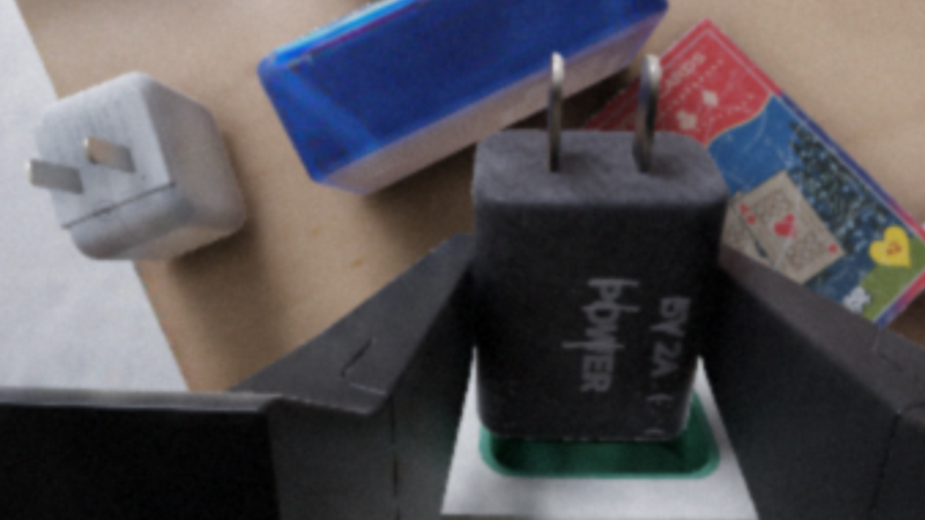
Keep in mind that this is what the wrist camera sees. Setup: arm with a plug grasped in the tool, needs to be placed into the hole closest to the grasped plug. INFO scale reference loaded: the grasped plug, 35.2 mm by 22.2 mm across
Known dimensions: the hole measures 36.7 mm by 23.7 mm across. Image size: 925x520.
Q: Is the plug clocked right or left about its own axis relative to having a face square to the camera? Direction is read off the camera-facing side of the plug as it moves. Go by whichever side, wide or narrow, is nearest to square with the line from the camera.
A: Right
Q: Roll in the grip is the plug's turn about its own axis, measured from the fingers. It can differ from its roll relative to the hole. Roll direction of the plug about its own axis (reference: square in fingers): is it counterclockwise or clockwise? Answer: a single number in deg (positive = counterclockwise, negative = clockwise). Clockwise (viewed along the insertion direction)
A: 1
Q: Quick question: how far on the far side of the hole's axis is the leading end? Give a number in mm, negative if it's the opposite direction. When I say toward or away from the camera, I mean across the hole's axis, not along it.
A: 0.9
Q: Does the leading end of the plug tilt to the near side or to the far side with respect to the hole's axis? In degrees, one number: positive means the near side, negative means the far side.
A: -8
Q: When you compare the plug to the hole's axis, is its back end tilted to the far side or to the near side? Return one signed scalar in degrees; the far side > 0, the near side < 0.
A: -8
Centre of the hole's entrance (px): (594, 419)
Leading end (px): (577, 389)
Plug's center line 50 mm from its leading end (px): (598, 134)
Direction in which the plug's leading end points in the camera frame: [0.00, 0.89, 0.45]
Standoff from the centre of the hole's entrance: 5.3 mm
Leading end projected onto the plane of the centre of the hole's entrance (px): (576, 414)
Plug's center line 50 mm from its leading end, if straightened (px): (586, 116)
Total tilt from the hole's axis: 8°
